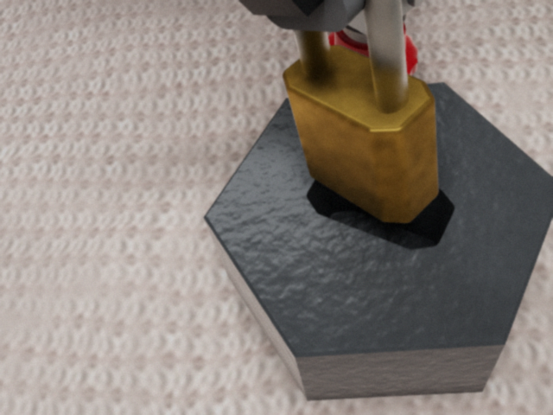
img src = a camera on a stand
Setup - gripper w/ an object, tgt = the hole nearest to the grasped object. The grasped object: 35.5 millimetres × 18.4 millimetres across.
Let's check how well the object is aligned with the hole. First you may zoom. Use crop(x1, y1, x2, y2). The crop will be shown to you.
crop(190, 10, 510, 330)
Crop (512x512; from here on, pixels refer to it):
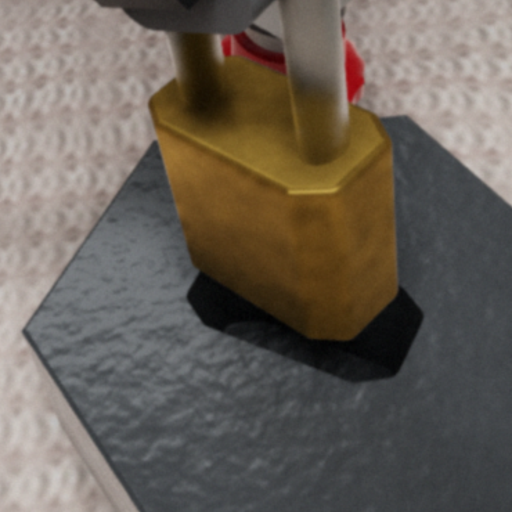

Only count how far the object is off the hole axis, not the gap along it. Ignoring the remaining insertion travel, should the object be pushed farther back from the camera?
No.

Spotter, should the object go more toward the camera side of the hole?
Yes

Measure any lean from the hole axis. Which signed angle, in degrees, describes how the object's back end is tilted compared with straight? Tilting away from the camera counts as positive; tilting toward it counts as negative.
+5.1°

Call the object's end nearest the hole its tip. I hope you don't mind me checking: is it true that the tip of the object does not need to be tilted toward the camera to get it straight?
Yes

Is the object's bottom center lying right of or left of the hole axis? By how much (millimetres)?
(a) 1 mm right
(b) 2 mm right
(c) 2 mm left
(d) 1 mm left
c

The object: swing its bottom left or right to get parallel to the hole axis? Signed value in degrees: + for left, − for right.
6.2

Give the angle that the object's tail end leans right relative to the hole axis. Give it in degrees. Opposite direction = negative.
-6.2

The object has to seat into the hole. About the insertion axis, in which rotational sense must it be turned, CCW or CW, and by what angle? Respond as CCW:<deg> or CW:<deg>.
CCW:16.9

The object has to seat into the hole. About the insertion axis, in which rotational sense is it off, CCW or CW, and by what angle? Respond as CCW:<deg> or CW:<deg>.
CW:16.9
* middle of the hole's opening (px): (302, 305)
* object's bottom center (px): (287, 268)
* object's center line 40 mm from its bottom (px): (253, 66)
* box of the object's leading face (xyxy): [187, 202, 397, 343]
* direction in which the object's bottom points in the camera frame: [0.22, 0.62, 0.75]
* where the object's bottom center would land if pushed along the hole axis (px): (287, 296)
